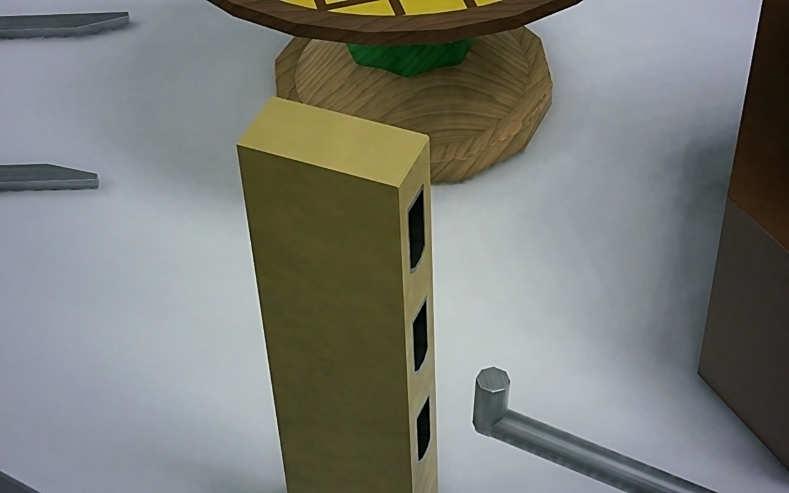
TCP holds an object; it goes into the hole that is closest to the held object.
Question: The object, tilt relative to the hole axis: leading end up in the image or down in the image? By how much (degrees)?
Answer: 5° up
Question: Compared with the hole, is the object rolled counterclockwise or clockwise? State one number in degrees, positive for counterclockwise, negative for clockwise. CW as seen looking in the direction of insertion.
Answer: -1
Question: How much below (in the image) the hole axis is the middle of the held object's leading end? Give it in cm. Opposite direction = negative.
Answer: +0.91
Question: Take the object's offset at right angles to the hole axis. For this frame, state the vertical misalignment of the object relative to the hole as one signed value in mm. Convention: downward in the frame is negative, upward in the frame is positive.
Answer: -9.1 mm
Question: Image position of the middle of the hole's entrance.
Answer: (420, 338)
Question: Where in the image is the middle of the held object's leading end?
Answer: (476, 398)
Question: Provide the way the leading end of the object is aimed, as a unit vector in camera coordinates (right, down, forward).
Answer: [-0.89, -0.33, 0.31]
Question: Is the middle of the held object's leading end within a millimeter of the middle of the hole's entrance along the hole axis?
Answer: no
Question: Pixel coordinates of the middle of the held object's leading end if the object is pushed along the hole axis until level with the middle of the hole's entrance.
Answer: (411, 378)
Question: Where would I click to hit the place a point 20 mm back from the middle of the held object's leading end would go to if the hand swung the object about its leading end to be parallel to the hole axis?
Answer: (562, 424)
